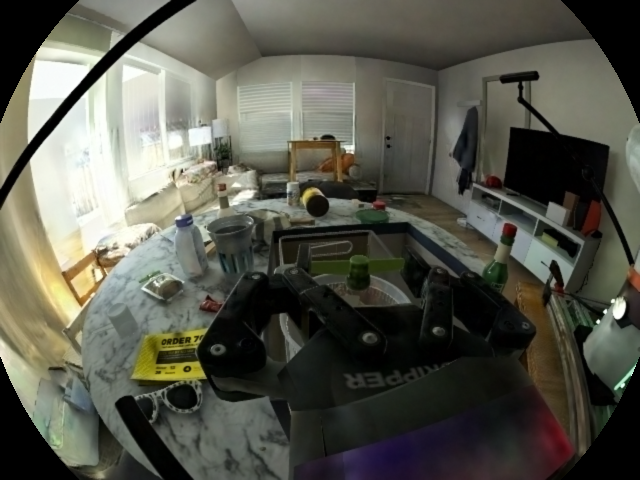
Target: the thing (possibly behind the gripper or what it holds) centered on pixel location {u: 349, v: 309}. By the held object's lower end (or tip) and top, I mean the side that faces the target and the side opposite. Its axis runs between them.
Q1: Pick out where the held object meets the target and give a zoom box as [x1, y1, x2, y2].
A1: [240, 180, 540, 480]
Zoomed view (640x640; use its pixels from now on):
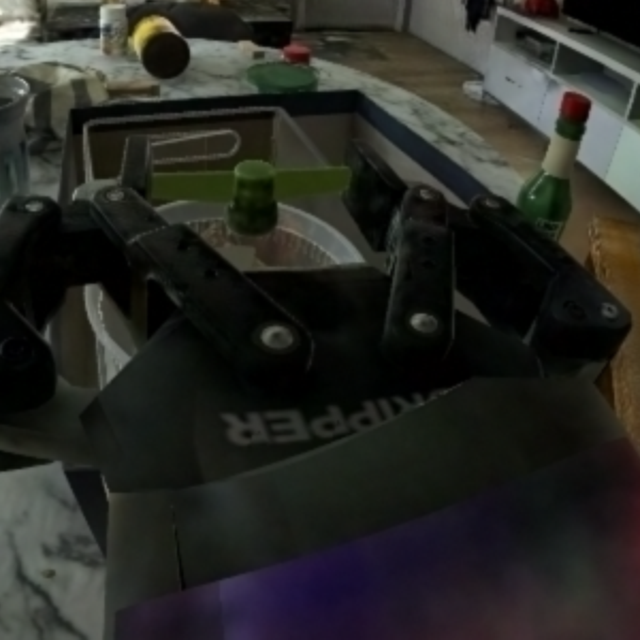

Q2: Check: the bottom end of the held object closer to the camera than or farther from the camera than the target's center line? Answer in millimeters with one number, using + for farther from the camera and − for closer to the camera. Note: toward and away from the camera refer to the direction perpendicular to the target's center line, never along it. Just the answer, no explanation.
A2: -11.7

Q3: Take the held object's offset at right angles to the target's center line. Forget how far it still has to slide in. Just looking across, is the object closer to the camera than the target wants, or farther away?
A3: closer

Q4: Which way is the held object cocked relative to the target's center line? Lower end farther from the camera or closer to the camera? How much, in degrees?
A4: 1 degree farther
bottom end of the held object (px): (250, 224)
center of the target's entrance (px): (232, 276)
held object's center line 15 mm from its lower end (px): (253, 187)
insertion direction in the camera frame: [0.01, 0.90, 0.43]
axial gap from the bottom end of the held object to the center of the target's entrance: 34.6 mm
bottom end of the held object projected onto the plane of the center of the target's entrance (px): (242, 297)
